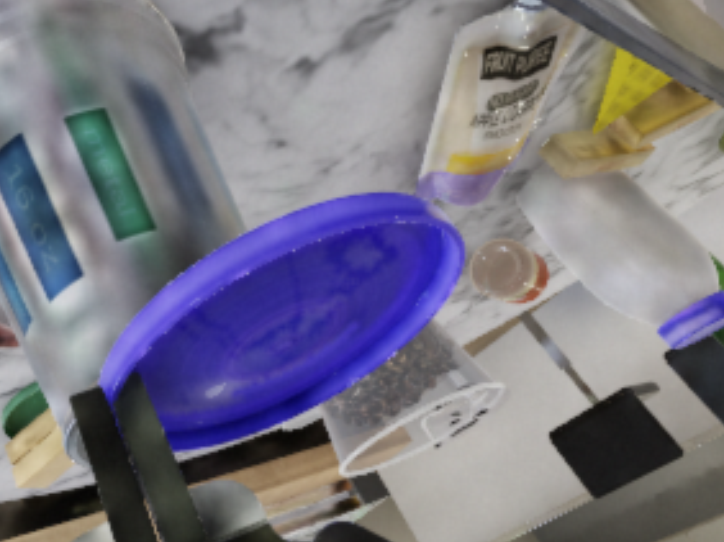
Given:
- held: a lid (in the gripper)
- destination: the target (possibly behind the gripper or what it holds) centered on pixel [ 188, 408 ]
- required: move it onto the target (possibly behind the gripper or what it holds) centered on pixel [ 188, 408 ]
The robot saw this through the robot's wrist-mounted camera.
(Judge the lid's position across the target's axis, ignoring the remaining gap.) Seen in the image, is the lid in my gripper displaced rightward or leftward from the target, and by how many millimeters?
Rightward, 27.9 mm

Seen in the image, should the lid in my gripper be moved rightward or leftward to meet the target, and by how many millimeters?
Leftward, 27.9 mm

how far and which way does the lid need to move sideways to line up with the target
27.9 mm left

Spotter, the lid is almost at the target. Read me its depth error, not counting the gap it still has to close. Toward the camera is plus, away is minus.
+20.0 mm
